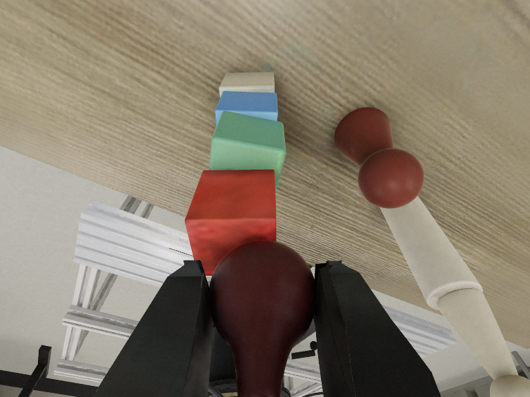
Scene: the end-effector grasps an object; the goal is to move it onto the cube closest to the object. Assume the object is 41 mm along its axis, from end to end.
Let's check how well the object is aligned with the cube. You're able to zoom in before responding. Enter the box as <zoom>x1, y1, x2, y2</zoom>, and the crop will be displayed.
<zoom>60, 97, 360, 397</zoom>
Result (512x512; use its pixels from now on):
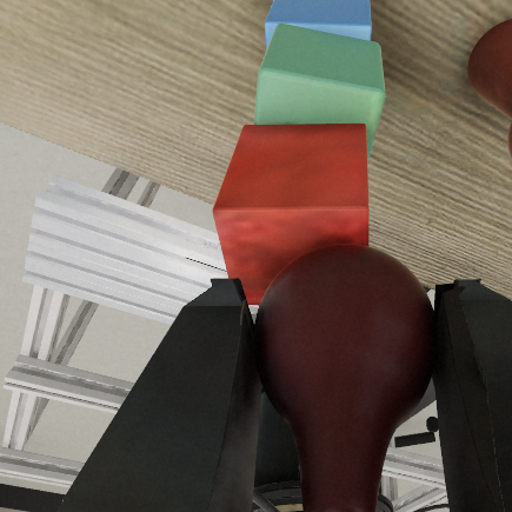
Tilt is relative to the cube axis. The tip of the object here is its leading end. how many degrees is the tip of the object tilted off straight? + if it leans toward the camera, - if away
-12°
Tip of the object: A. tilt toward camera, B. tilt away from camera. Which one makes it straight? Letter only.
A
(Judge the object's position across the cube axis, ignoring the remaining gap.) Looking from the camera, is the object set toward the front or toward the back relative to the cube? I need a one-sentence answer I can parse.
It is set toward the back.
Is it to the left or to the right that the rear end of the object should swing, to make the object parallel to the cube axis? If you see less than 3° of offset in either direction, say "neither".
neither
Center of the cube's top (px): (296, 264)
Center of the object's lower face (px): (346, 300)
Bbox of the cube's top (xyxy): [208, 208, 373, 310]
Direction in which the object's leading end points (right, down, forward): [0.02, -0.45, 0.89]
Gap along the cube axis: 5 mm
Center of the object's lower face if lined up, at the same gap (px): (294, 282)
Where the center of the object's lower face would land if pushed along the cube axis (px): (347, 281)
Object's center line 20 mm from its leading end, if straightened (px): (344, 401)
